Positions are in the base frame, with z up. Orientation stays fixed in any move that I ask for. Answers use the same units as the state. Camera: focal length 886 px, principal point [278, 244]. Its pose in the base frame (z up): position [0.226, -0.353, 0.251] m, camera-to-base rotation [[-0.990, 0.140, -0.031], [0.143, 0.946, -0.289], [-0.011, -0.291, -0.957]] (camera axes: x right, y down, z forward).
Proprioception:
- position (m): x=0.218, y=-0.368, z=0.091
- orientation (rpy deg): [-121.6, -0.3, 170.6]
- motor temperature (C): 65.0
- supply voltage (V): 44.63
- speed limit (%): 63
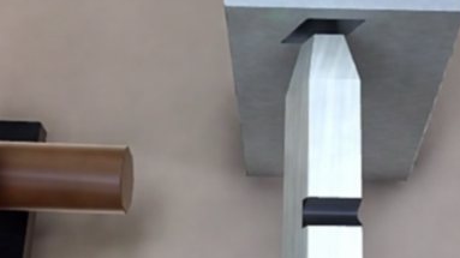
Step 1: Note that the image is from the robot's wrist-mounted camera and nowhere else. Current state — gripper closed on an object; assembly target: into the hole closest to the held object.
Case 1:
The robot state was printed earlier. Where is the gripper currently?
x=0.218, y=-0.368, z=0.091
